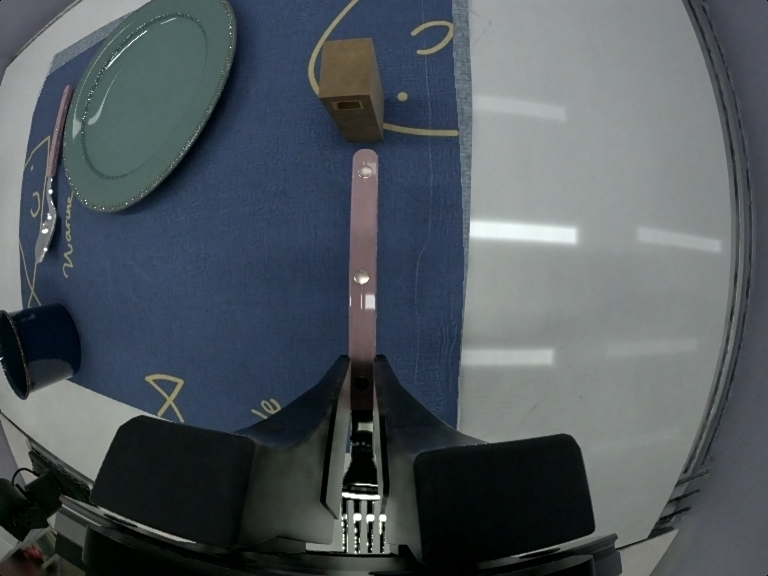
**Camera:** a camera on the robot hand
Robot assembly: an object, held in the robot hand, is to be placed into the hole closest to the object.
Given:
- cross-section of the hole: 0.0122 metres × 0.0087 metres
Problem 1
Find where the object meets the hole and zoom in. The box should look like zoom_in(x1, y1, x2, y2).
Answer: zoom_in(290, 60, 460, 230)
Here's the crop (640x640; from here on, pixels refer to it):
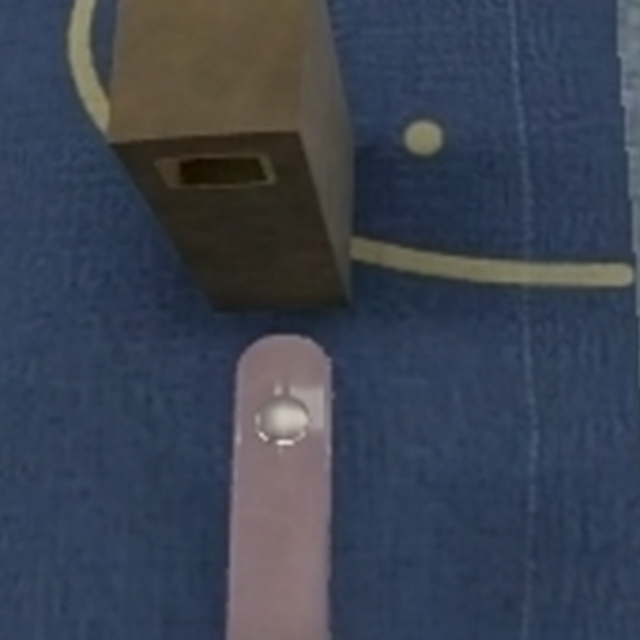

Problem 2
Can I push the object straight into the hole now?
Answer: No. Tilt the object's rear end 7° away from the camera, pivoting on its leading end. Roll it 5° counterclockwise, as seen from its rear end. Move the object 9.5 mm left and 3.2 mm away from the camera. Then push it straight in.
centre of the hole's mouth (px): (216, 171)
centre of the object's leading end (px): (286, 345)
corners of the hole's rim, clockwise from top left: (162, 160), (258, 155), (268, 182), (177, 187)
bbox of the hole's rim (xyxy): [162, 155, 268, 187]
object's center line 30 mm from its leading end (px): (280, 578)
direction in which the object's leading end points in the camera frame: [0.01, -1.00, 0.01]
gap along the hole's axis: 25.3 mm
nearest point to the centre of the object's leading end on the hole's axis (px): (208, 350)
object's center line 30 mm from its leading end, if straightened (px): (280, 583)
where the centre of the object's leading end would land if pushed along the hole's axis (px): (291, 163)
